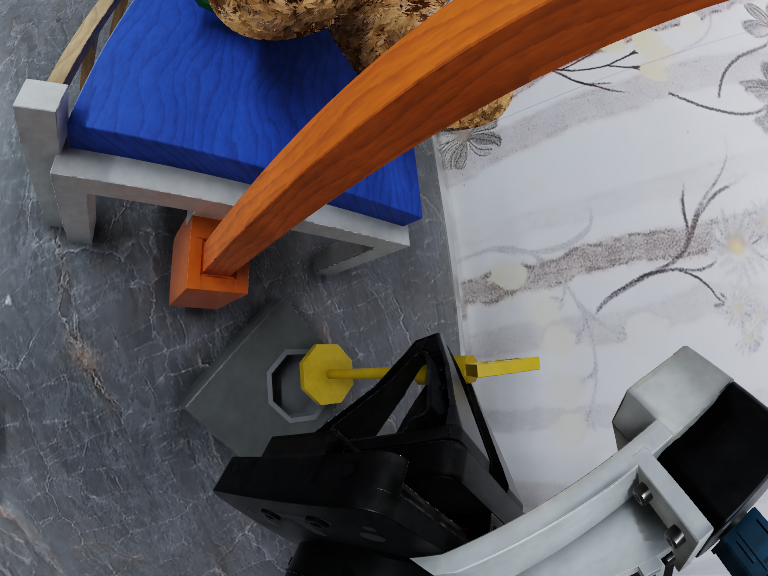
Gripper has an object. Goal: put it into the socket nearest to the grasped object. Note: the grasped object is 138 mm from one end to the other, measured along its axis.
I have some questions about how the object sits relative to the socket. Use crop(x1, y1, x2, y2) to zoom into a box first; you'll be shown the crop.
crop(220, 170, 560, 510)
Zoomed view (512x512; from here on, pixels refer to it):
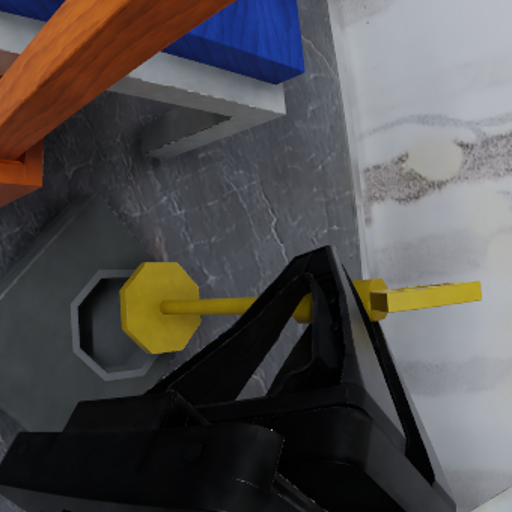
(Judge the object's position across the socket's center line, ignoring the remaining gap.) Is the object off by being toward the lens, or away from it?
Away from the lens, 15.3 mm.
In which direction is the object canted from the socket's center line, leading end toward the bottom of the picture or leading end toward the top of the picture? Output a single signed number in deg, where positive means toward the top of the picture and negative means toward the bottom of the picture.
0
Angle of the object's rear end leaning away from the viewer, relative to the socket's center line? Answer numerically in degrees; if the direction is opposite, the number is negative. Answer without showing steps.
1
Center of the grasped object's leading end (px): [158, 307]
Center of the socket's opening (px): [121, 324]
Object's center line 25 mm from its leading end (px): [195, 307]
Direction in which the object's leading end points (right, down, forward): [-0.70, 0.19, 0.69]
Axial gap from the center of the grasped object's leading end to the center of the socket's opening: 0.45 cm
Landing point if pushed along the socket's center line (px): [152, 307]
